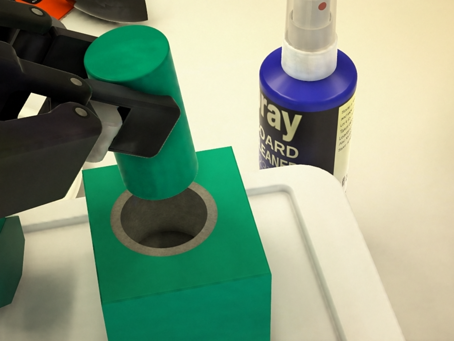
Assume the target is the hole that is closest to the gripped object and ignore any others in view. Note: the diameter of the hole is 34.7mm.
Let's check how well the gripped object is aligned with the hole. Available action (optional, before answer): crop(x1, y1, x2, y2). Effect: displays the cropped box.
crop(10, 10, 290, 290)
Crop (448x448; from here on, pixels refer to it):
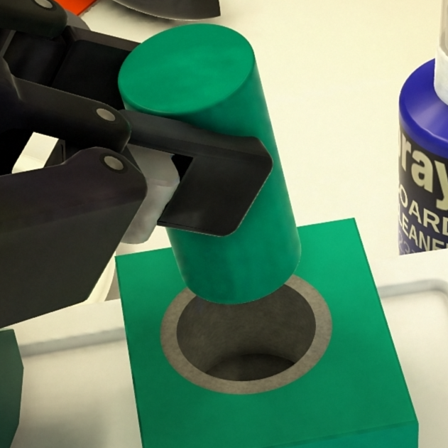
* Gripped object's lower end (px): (240, 258)
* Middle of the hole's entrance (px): (246, 327)
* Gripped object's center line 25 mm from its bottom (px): (219, 184)
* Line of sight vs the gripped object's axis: 44°
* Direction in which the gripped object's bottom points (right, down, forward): [0.14, 0.67, 0.72]
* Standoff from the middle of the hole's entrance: 23.8 mm
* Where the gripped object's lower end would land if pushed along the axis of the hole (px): (247, 325)
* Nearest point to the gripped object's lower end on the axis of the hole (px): (239, 260)
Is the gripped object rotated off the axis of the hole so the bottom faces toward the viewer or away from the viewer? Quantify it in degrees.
Away, 1°
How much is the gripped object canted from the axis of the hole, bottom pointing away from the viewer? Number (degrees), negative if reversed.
1
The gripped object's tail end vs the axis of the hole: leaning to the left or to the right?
Left
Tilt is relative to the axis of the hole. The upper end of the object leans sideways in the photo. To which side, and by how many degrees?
Left, 7°
